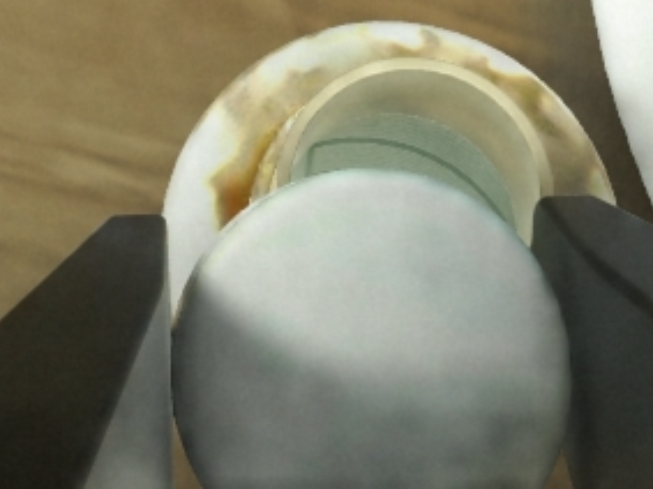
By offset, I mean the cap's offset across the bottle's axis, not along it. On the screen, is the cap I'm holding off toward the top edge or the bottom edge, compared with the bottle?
bottom
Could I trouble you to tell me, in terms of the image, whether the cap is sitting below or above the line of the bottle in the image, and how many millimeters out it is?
Below, 13.5 mm
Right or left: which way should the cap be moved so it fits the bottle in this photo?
right
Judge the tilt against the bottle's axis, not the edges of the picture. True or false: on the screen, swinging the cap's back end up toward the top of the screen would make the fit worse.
False
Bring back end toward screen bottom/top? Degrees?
Toward screen top, 10°
